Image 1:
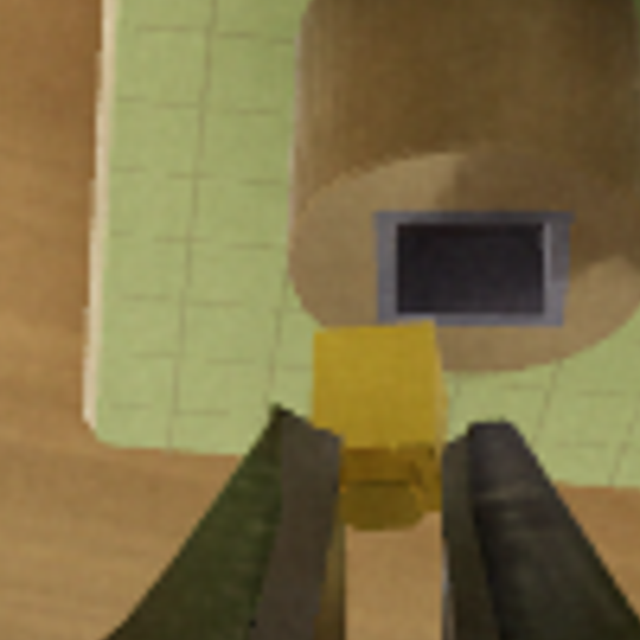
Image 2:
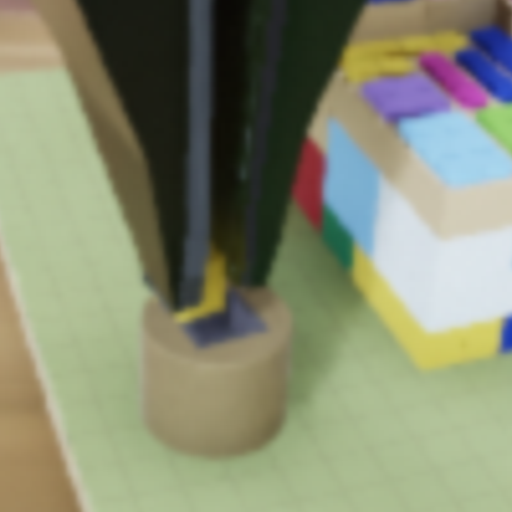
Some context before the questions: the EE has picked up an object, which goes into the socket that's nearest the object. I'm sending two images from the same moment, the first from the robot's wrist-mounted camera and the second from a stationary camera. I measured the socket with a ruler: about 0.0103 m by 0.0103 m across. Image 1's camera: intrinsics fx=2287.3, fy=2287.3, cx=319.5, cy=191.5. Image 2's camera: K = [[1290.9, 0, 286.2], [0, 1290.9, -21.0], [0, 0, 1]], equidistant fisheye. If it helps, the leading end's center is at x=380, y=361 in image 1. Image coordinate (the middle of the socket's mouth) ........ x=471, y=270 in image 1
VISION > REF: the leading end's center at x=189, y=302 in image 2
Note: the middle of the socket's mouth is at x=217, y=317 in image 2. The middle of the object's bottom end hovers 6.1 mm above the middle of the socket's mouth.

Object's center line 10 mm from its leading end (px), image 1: x=379, y=489
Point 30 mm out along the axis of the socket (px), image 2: x=224, y=158
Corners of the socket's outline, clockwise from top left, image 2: x=175, y=307, x=231, y=293, x=259, y=327, x=201, y=342
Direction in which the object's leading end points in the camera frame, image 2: [-0.06, 0.93, 0.35]
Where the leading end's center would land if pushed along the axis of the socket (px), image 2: x=188, y=333
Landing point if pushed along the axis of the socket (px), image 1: x=381, y=288
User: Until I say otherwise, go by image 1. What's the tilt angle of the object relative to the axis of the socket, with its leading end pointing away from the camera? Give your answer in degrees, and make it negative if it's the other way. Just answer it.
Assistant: 1.1
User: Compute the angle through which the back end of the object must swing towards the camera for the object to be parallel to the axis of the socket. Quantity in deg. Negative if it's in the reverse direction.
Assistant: -1.1
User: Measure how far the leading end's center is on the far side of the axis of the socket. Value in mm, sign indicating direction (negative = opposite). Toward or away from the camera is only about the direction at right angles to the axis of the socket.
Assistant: 2.0
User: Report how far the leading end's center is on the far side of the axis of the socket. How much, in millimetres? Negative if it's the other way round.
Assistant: 2.0
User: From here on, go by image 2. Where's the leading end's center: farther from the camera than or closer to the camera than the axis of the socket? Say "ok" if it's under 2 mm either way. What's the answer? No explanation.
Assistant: Closer
